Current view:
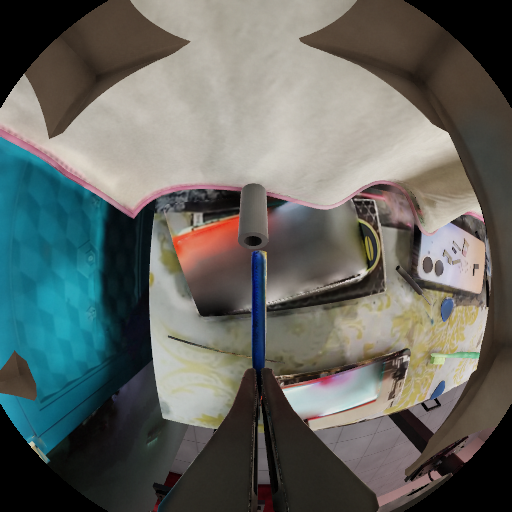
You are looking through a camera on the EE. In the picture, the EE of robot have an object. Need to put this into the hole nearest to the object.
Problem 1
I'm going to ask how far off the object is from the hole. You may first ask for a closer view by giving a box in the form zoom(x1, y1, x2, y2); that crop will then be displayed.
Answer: zoom(210, 220, 310, 320)
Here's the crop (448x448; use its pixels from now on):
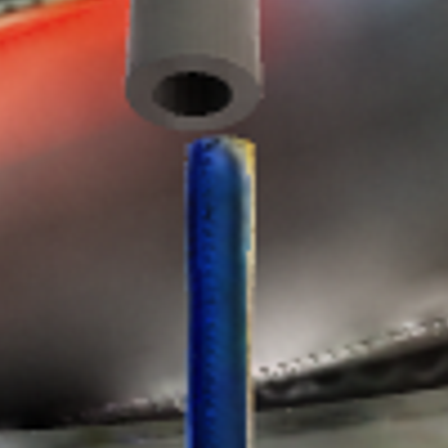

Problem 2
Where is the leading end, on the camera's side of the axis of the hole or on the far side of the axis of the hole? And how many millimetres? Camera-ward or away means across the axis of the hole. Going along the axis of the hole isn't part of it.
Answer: 0 mm

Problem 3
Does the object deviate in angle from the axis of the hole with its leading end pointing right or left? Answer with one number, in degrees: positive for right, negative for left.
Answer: 0

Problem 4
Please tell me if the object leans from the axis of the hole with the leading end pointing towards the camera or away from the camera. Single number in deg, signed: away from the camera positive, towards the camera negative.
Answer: -11

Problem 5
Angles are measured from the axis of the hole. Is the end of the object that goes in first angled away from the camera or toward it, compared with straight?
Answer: toward

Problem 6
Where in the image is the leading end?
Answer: (219, 148)

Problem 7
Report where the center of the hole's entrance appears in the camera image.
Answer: (192, 95)

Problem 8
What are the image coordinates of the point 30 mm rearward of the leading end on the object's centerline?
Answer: (219, 401)

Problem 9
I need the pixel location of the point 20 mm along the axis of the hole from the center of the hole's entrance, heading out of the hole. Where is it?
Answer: (191, 240)

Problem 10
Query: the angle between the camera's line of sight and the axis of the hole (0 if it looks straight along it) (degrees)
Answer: 55°

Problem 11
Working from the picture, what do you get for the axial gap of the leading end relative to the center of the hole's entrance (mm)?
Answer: 8 mm

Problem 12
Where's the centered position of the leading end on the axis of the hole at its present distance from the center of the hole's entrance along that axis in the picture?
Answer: (192, 148)

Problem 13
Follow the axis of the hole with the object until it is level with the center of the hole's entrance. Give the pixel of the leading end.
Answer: (219, 94)

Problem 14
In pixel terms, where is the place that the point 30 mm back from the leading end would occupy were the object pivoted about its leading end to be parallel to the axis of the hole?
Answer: (221, 391)
